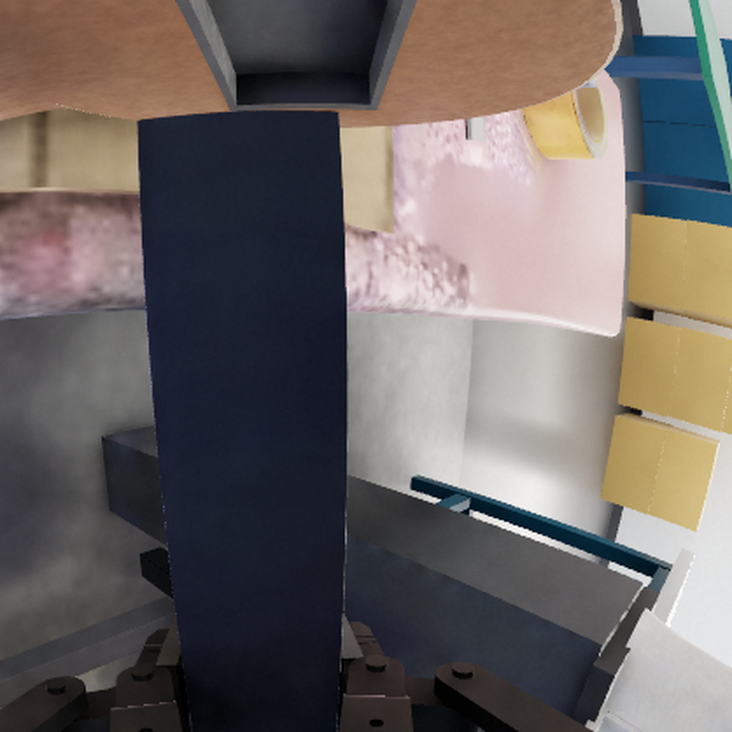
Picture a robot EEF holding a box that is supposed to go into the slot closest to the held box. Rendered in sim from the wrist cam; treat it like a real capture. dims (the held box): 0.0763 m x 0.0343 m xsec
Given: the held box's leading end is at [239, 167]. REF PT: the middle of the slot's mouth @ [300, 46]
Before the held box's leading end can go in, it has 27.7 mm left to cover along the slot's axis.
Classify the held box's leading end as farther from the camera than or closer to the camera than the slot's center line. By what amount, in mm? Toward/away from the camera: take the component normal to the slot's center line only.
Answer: farther, 12.1 mm
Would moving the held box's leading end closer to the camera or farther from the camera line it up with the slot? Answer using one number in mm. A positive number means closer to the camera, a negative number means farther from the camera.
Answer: 12.1
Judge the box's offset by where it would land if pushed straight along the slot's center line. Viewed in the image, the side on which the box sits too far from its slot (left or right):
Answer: Left
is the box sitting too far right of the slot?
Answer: no
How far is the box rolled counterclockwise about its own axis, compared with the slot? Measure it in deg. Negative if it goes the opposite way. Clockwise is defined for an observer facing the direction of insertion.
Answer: -7
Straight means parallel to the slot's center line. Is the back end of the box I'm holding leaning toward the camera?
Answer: Yes.
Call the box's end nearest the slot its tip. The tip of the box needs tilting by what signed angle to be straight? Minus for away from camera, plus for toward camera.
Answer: +2°
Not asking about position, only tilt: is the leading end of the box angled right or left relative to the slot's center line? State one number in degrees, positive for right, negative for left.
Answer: -1
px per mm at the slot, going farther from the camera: 1.8
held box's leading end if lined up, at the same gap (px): [303, 153]
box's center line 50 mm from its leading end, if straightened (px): [245, 366]
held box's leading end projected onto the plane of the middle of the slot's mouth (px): [237, 67]
